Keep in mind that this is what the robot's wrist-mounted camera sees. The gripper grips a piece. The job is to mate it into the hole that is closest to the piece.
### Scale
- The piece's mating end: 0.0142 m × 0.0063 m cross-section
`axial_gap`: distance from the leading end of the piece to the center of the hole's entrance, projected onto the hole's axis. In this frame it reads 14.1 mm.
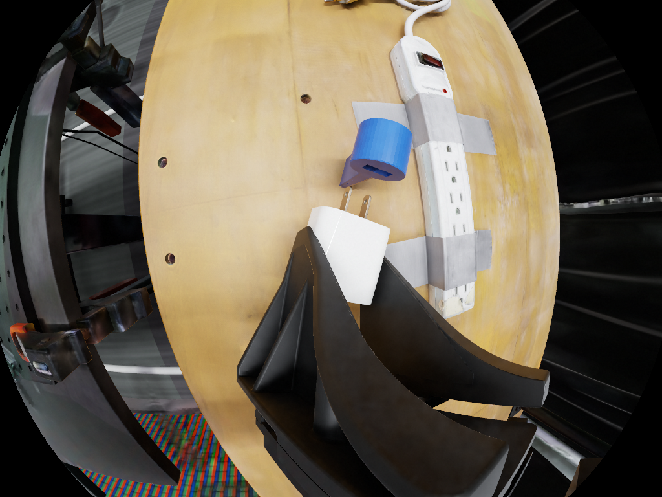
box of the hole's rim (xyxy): [361, 164, 392, 176]

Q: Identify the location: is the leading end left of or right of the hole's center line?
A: left

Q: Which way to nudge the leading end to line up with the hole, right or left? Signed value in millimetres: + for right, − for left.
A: 7.2

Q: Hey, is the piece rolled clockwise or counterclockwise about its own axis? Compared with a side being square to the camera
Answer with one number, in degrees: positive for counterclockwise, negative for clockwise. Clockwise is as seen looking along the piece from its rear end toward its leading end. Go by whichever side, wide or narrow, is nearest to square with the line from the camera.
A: -28
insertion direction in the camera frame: [0.25, -0.97, -0.04]
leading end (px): (358, 191)
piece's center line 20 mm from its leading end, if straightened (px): (350, 226)
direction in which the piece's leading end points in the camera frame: [0.26, -0.97, 0.02]

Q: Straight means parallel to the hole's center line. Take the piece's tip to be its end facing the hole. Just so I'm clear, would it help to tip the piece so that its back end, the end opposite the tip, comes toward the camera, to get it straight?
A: No

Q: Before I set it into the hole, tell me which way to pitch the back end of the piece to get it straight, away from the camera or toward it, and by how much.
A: Away from the camera by 4°
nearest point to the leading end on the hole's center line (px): (371, 194)
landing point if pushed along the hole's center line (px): (364, 168)

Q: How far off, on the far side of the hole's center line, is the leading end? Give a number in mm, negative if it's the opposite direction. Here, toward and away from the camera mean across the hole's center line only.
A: 0.5
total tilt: 4°
